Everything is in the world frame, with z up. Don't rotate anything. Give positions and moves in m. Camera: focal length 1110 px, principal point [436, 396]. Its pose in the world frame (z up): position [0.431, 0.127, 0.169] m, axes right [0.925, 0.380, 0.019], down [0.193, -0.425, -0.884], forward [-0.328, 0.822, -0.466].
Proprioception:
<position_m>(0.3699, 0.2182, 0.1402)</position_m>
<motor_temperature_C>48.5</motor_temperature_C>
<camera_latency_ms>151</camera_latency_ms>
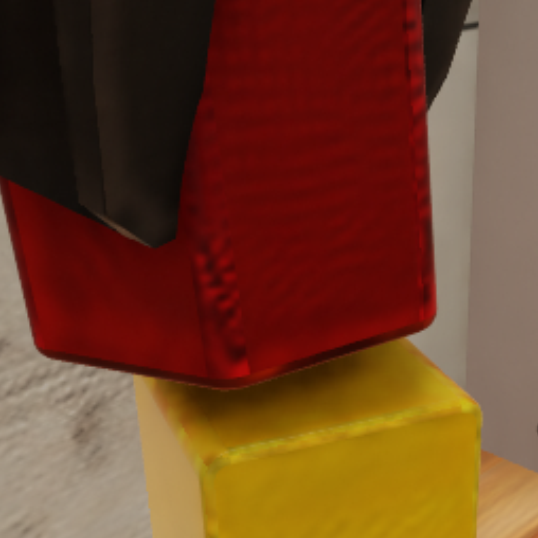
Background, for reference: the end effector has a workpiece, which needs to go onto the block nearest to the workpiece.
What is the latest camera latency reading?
151 ms
